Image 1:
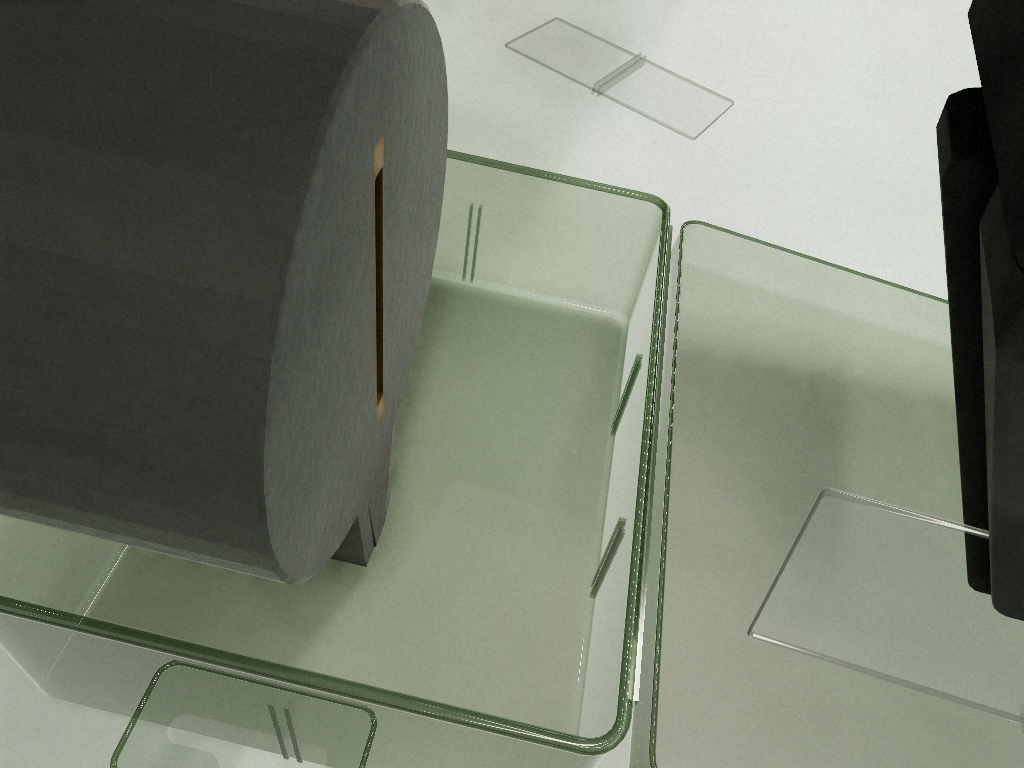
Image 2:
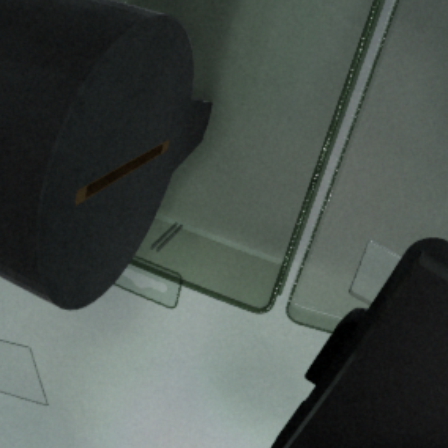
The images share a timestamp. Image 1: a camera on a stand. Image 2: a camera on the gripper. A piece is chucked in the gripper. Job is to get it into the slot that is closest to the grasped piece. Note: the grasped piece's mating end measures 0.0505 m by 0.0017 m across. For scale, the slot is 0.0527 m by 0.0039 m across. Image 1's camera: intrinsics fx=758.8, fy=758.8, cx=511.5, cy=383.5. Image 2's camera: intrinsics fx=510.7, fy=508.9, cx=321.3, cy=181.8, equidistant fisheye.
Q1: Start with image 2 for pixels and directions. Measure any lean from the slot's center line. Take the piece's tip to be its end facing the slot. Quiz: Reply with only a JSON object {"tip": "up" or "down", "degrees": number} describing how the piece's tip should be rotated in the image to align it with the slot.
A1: {"tip": "down", "degrees": 10}
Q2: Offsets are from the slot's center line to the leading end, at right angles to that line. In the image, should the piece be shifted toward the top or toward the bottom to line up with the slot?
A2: Toward the top
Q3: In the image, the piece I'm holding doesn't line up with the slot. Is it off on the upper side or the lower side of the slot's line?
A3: lower
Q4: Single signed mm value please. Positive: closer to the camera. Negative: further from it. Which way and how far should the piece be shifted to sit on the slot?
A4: 32.2
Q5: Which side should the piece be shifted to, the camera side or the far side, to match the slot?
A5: The camera side, 32.2 mm.
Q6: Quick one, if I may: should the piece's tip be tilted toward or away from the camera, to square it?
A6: Toward
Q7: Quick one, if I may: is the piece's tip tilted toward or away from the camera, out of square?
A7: Away
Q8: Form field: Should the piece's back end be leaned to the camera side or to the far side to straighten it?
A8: The back end should be leaned 3° to the far side.
